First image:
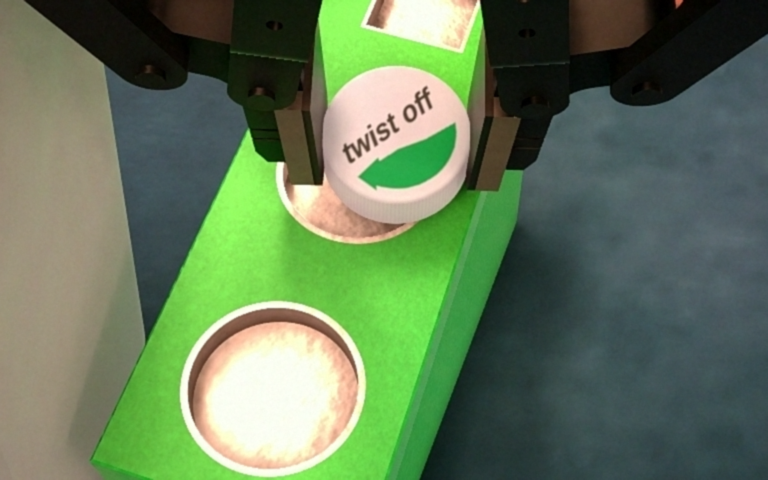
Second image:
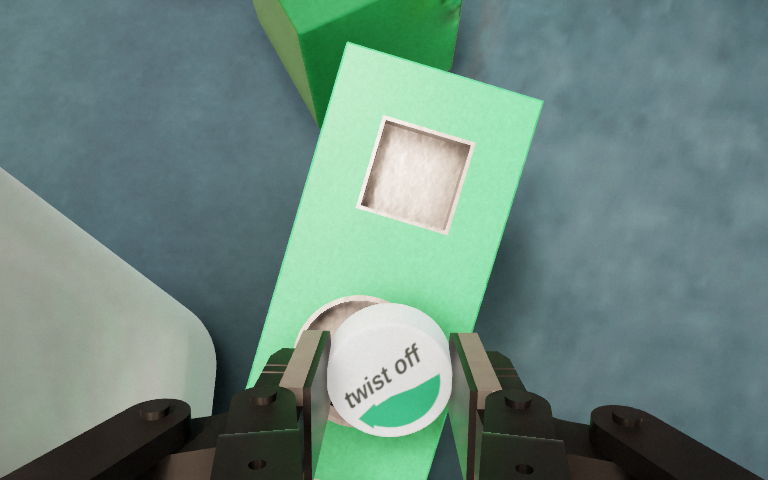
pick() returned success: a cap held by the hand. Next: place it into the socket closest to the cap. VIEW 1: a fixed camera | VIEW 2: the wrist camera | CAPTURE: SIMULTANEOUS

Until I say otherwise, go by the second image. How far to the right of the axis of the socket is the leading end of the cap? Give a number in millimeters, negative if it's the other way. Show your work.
Leading end at [389, 360], socket at [359, 361]
Gap along the axis ≈ 4.9 mm
Pushed straight in, it lands at [389, 355]
Its miss has a component of 29.9 px right
Scale that way ≈ 3.59 px/mm
Offset = 29.9 / 3.59 = 8.3 mm
Final answer: +8.3
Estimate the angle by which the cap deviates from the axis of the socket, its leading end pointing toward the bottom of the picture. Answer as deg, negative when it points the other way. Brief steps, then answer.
Leading end at [389, 360]
10 mm back along its center line: [389, 378]
If it were straight, that would be at [389, 370]
The difference has a component of 8.2 px toward the bottom of the picture
At about 3.89 px/mm, that's 8.2 / 3.89 = 2.1 mm
Its tail end leans asin(2.1 / 10) = 12° that way, so its leading end points toward the top of the picture
Final answer: -12
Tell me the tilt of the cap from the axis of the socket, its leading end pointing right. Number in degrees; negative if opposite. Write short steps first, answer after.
Leading end at [389, 360]
10 mm back along its center line: [389, 378]
If it were straight, that would be at [389, 370]
The difference has a component of 0.3 px left
At about 3.95 px/mm, that's 0.3 / 3.95 = 0.1 mm
Its tail end leans asin(0.1 / 10) = 1° that way, so its leading end points right
Final answer: +1
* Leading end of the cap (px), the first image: [395, 154]
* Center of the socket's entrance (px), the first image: [358, 171]
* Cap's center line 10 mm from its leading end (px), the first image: [396, 136]
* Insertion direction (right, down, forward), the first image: [-0.02, 0.48, 0.87]
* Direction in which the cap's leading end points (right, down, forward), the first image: [0.00, 0.29, 0.96]
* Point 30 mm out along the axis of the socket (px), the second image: [353, 395]
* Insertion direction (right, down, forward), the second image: [0.00, -0.05, 1.00]
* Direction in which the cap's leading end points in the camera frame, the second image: [0.01, -0.26, 0.97]
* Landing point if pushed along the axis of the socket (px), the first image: [395, 166]
